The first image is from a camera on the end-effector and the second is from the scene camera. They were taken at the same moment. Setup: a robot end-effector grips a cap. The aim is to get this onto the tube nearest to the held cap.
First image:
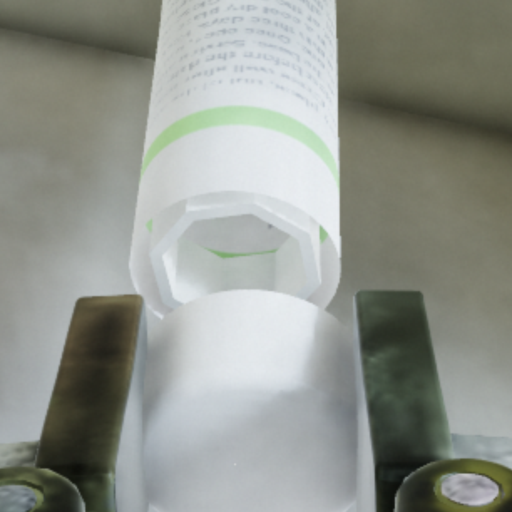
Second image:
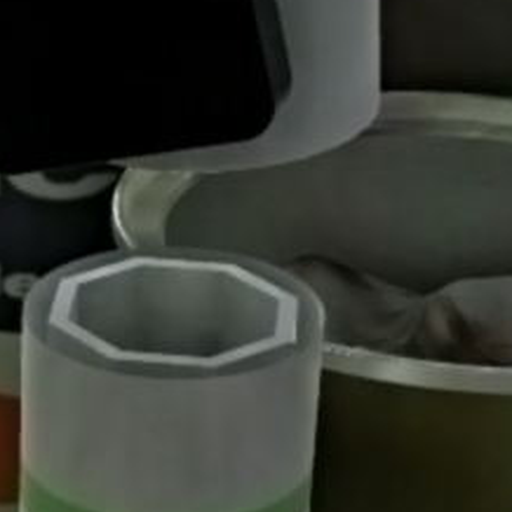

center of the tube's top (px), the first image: x=234, y=269
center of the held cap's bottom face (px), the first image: x=252, y=377
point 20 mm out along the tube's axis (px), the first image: x=230, y=395
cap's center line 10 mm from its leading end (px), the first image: x=249, y=440
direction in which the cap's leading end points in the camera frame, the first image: [0.04, -0.53, 0.85]
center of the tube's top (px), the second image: x=174, y=309
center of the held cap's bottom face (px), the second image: x=216, y=111
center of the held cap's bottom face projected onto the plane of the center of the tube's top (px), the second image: x=205, y=301
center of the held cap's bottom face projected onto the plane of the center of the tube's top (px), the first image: x=254, y=282
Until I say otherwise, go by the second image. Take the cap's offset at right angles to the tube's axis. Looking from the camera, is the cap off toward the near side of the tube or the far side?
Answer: Far side
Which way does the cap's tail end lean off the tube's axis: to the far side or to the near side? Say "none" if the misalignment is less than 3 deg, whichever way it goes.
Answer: none
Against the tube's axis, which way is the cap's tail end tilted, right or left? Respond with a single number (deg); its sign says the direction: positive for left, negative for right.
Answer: 5
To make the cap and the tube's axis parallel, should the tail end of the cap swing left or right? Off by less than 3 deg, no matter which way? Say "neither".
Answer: right
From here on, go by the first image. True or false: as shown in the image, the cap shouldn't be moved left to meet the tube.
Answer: False
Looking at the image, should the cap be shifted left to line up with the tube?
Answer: Yes
